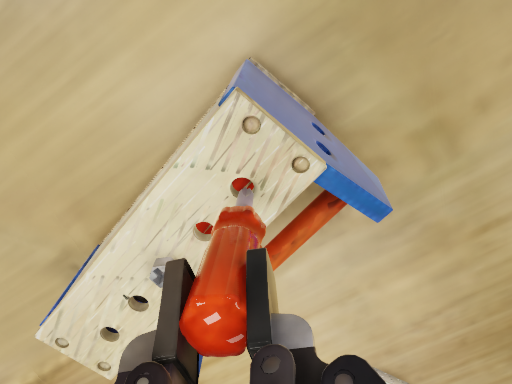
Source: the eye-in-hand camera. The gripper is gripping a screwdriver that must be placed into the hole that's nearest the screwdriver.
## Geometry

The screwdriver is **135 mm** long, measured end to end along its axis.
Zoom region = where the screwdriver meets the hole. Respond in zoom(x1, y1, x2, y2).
zoom(190, 140, 290, 240)
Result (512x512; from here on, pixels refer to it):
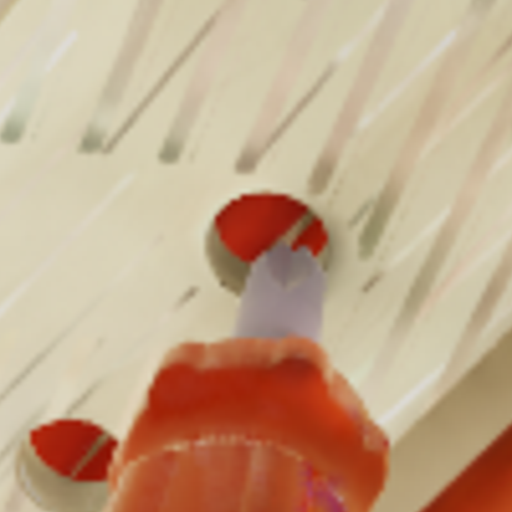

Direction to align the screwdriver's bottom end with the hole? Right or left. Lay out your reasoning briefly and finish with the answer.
Leading end at (291, 260), hole at (267, 248)
Gap along the axis ≈ 2.1 mm
Pushed straight in, it lands at (293, 252)
Its miss has a component of 26.3 px right
Scale that way ≈ 8.39 px/mm
Offset = 26.3 / 8.39 = 3.1 mm
Answer: left

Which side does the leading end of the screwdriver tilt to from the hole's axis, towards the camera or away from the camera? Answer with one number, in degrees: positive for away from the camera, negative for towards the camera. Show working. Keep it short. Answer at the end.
If it were straight, the screwdriver would be seen about 26° from end-on
It's seen about 19° from end-on
Its tail end leans 26 - 19 = 7° towards the camera, so its leading end points away from the camera
Answer: 7
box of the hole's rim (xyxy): [206, 192, 328, 302]
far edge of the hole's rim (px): (257, 302)
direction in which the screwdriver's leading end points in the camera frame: [0.04, -0.32, 0.94]
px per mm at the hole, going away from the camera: 7.5
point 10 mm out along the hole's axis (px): (259, 286)
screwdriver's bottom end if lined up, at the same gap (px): (265, 256)
